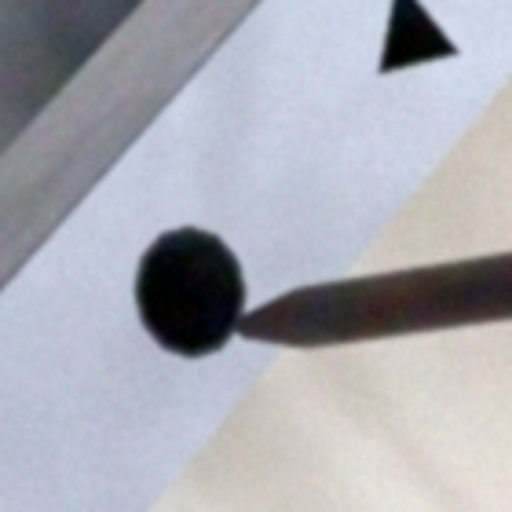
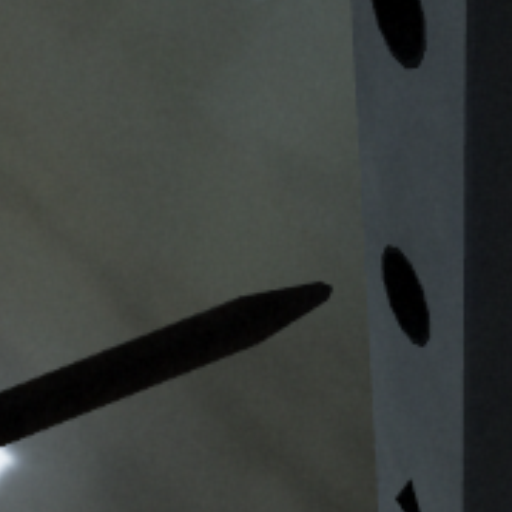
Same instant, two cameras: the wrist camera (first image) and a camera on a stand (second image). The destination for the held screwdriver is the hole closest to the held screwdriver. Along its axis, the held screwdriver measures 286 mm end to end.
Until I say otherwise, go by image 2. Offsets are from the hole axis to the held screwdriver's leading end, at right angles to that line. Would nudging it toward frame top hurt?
Yes
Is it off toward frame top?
Yes
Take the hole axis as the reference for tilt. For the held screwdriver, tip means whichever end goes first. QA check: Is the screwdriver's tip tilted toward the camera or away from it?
The tip is tilted 3.0° toward the camera.
